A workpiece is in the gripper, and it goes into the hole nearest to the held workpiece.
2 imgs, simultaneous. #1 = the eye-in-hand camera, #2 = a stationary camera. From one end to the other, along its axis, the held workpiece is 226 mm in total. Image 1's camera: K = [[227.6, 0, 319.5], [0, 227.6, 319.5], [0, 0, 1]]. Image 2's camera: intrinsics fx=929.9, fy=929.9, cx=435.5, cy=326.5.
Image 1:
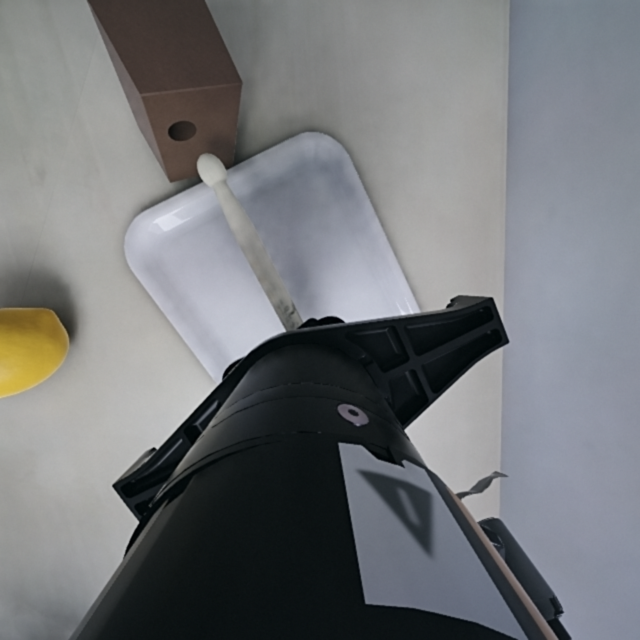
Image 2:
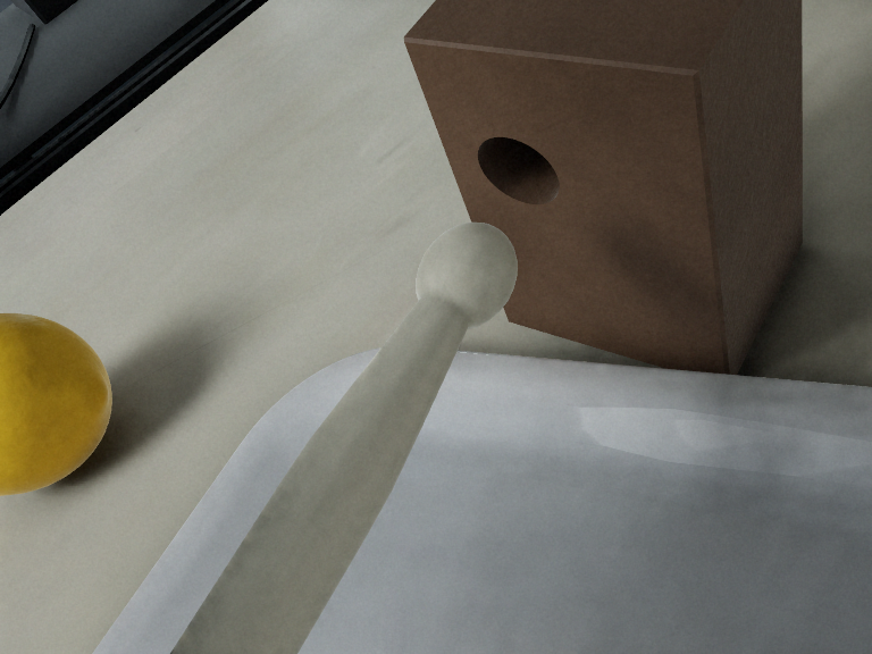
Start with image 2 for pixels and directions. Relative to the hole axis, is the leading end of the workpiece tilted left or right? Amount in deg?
left, 3 deg

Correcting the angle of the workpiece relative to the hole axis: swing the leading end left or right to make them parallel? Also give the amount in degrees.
right, 3 deg

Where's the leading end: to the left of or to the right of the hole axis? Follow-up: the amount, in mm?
right, 2.5 mm

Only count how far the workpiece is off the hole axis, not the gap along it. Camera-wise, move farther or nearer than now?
Farther

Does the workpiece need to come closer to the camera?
No.

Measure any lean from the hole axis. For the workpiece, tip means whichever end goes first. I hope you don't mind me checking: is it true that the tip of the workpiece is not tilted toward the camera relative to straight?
No

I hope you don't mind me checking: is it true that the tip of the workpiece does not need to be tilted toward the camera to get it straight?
Yes

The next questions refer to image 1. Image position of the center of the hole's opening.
[182, 131]

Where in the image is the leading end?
[203, 155]

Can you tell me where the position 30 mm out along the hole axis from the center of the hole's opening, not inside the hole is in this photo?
[210, 184]

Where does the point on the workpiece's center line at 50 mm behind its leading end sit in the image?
[247, 237]

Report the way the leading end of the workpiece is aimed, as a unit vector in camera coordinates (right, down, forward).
[-0.42, -0.86, -0.27]

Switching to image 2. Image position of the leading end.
[493, 231]

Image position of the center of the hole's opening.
[517, 171]

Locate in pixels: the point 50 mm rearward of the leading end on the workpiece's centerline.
[331, 496]

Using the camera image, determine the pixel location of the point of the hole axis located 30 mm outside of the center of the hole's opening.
[426, 299]

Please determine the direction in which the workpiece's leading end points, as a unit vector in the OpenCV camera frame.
[0.48, -0.79, 0.39]

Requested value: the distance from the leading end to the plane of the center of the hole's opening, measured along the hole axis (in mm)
14.9 mm

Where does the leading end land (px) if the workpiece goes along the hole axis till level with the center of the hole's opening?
[537, 170]

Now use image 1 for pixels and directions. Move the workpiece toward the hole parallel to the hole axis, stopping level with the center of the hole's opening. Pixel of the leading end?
[189, 128]
